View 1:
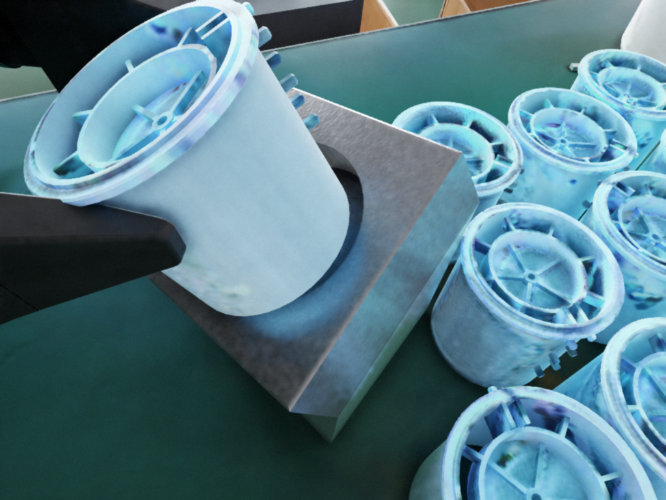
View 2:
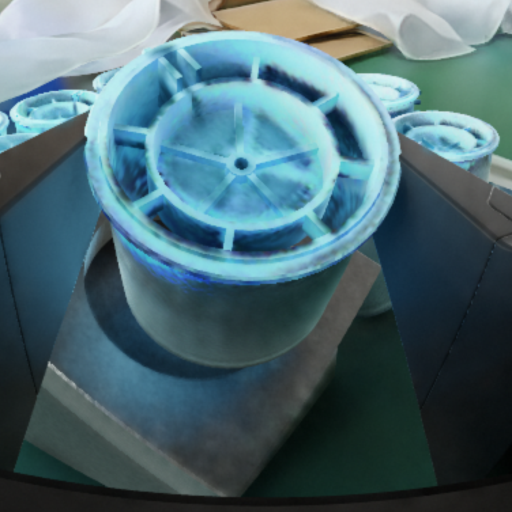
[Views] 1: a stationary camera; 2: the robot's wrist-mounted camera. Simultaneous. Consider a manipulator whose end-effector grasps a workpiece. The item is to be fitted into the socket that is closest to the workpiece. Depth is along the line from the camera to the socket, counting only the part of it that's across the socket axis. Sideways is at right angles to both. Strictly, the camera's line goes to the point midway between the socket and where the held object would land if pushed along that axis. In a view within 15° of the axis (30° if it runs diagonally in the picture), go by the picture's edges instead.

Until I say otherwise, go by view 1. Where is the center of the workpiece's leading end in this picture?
[267, 235]
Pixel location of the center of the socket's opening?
[281, 218]
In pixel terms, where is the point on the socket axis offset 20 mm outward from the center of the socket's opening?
[243, 188]
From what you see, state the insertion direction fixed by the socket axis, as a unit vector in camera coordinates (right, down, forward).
[0.42, 0.35, 0.84]
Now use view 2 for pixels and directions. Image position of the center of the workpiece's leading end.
[227, 271]
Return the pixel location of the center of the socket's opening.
[190, 278]
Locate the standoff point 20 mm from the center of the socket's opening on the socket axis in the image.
[208, 241]
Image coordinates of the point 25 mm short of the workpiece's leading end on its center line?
[234, 220]
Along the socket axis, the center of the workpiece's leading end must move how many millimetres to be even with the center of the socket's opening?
6.0 mm
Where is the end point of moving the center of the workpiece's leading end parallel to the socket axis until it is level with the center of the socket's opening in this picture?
[221, 281]
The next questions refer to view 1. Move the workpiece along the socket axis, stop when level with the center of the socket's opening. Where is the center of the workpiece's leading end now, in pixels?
[278, 242]
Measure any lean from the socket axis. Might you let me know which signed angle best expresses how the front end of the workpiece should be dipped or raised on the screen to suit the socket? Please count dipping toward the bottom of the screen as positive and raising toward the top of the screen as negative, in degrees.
-9°
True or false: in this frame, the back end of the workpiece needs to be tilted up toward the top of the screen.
False
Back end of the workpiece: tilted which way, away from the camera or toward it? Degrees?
Away from the camera, 6°
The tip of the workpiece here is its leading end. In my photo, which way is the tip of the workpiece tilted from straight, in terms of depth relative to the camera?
Toward the camera
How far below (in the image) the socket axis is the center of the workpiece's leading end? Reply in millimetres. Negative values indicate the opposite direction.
6.3
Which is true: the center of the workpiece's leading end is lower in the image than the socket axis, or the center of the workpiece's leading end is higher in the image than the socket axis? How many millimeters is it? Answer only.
6.3 mm lower
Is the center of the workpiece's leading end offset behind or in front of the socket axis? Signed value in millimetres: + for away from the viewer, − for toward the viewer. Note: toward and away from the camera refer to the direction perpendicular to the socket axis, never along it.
-4.8
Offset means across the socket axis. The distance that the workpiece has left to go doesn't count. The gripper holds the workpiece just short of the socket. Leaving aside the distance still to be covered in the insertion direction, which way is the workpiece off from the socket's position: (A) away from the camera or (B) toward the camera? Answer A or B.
B
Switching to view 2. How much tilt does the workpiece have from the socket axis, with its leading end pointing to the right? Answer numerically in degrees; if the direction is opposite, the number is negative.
10
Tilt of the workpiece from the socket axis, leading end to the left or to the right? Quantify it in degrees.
10° right
